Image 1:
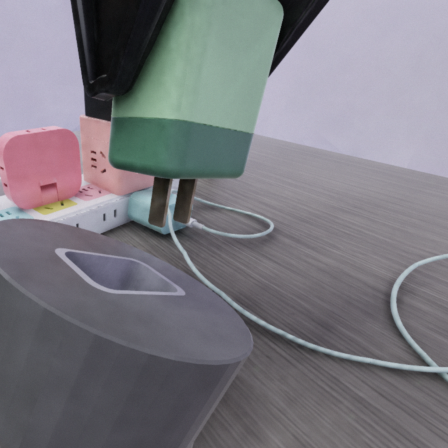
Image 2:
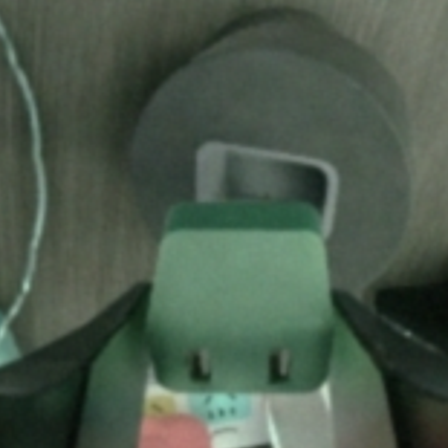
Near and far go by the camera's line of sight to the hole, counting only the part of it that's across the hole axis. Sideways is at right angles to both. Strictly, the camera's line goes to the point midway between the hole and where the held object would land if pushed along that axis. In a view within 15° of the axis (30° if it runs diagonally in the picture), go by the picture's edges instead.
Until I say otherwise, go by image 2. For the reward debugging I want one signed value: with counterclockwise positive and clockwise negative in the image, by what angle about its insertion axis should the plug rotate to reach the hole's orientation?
-3°
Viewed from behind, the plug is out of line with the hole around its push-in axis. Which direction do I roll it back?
Clockwise
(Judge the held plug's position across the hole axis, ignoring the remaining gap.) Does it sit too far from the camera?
No.
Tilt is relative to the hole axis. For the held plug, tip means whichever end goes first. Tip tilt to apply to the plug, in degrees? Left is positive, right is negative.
-17°
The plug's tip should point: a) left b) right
b
